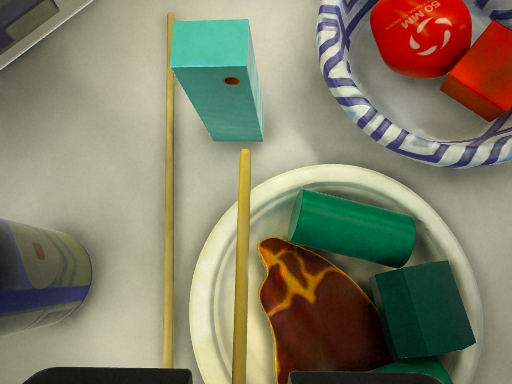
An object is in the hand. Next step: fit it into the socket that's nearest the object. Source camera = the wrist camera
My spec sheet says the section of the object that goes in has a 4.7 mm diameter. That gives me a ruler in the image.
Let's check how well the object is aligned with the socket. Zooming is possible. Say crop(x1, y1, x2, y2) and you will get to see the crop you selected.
crop(130, 40, 290, 200)
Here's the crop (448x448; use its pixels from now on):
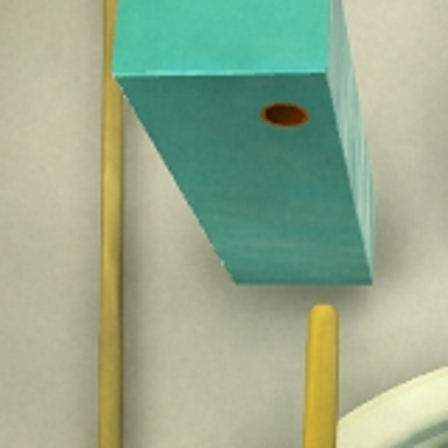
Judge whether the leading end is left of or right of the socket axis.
Right
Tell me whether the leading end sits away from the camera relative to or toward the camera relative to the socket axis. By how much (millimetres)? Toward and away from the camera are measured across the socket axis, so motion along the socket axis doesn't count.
2.1 mm away
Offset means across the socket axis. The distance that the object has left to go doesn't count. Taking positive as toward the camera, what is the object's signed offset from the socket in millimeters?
-2.1 mm
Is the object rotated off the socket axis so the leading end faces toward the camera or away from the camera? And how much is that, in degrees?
1° away
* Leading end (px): (323, 307)
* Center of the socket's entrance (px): (284, 115)
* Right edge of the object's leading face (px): (339, 308)
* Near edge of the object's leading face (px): (324, 302)
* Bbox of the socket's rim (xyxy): [264, 104, 304, 124]
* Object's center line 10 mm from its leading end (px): (321, 374)
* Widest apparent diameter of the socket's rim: 40 px
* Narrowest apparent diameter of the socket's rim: 20 px
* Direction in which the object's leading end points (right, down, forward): [0.02, -0.97, 0.23]
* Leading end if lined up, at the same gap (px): (274, 300)
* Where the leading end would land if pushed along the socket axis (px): (331, 124)
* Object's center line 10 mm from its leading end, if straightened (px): (320, 374)
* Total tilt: 1°
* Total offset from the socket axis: 7.4 mm
